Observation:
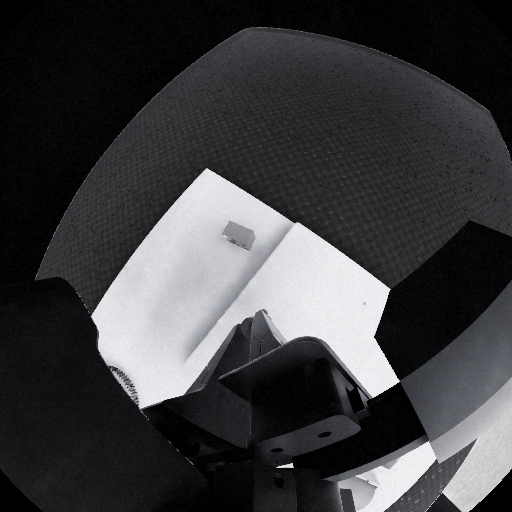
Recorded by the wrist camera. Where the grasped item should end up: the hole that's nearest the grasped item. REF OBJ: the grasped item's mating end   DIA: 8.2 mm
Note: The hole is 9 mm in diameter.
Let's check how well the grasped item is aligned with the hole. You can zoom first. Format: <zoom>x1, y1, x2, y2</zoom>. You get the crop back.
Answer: <zoom>220, 280, 320, 380</zoom>
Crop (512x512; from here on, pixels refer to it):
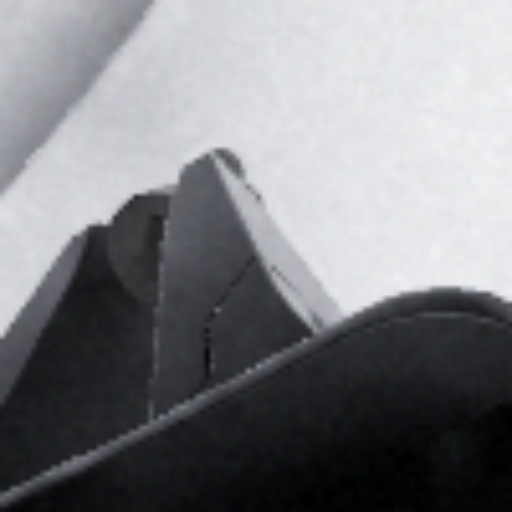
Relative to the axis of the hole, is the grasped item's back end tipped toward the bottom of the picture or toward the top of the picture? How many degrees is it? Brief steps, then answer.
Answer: Leading end at [237, 211]
20 mm back along its center line: [184, 236]
If it were straight, that would be at [226, 214]
The difference has a component of 22.6 px toward the bottom of the picture
At about 8.6 px/mm, that's 22.6 / 8.6 = 2.6 mm
Its back end leans asin(2.6 / 20) = 7° that way, so its leading end points toward the top of the picture
=> down, 7 degrees
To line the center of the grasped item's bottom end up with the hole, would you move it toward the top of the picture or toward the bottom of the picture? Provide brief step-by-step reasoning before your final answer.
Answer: Leading end at [237, 211], hole at [212, 176]
Gap along the axis ≈ 14.6 mm
Pushed straight in, it lands at [243, 209]
Its miss has a component of 33.2 px toward the bottom of the picture
Scale that way ≈ 6.89 px/mm
Offset = 33.2 / 6.89 = 4.8 mm
=> up
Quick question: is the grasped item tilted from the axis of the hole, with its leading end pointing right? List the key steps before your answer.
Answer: Leading end at [237, 211]
20 mm back along its center line: [184, 236]
If it were straight, that would be at [226, 214]
The difference has a component of 42.6 px left
At about 8.7 px/mm, that's 42.6 / 8.7 = 4.9 mm
Its back end leans asin(4.9 / 20) = 14° that way, so its leading end points right
=> yes
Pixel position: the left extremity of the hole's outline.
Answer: [181, 176]
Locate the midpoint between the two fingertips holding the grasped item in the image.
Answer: [165, 228]
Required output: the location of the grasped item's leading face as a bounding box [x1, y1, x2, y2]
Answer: [207, 180, 267, 241]
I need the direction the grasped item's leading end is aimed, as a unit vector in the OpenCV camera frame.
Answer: [0.35, 0.12, 0.93]
